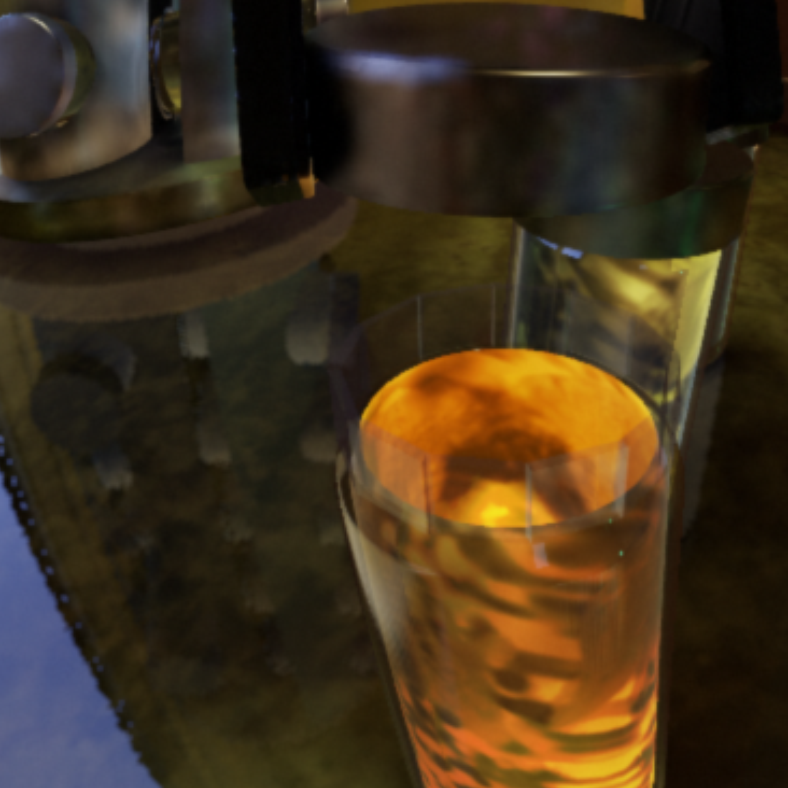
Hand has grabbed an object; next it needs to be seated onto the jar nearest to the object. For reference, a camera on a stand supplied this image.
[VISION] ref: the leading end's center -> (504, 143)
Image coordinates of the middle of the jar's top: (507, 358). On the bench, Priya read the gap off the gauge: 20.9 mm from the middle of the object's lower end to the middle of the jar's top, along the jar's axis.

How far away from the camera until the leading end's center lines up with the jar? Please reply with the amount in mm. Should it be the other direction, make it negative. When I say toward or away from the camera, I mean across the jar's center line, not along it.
-11
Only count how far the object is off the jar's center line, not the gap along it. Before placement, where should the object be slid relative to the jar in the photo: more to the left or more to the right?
It should be slid more to the right.
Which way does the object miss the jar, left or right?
left
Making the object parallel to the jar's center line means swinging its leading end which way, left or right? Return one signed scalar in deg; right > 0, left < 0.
-0.9
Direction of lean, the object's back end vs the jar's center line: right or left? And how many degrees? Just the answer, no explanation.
Left, 0.9°
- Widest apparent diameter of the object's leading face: 403 px
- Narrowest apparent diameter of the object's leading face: 122 px
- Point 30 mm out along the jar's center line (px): (523, 88)
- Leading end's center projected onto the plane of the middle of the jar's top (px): (495, 309)
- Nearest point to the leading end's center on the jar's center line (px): (515, 177)
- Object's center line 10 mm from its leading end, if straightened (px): (511, 55)
